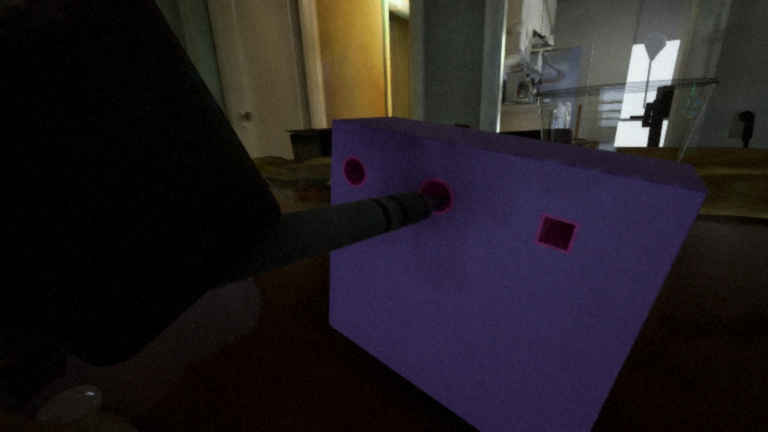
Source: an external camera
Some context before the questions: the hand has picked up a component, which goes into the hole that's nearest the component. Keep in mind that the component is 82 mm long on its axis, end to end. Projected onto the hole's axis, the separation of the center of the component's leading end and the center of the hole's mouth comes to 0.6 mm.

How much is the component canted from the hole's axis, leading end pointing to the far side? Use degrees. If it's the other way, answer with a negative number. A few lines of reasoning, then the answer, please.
If it were straight, the component would be seen about 32° from end-on
It's seen about 30° from end-on
Its back end leans 32 - 30 = 2° to the near side, so its leading end points to the far side
So: 2

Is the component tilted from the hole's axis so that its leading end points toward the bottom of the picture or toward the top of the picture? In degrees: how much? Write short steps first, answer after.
Leading end at [442, 200]
50 mm back along its center line: [278, 245]
If it were straight, that would be at [283, 273]
The difference has a component of 28.3 px toward the top of the picture
At about 6.57 px/mm, that's 28.3 / 6.57 = 4.3 mm
Its back end leans asin(4.3 / 50) = 5° that way, so its leading end points toward the bottom of the picture
So: down, 5°

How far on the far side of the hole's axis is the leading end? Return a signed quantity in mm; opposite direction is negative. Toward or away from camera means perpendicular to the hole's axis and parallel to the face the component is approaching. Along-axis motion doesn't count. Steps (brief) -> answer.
Leading end at [442, 200], hole at [435, 196]
Gap along the axis ≈ 0.6 mm
Pushed straight in, it lands at [443, 200]
Its miss has a component of 5.5 px to the near side
Scale that way ≈ 3.17 px/mm
Offset = 5.5 / 3.17 = 1.7 mm
So: -1.7
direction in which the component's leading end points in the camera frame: [0.63, -0.17, 0.76]
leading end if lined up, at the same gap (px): [434, 197]
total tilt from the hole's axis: 5°
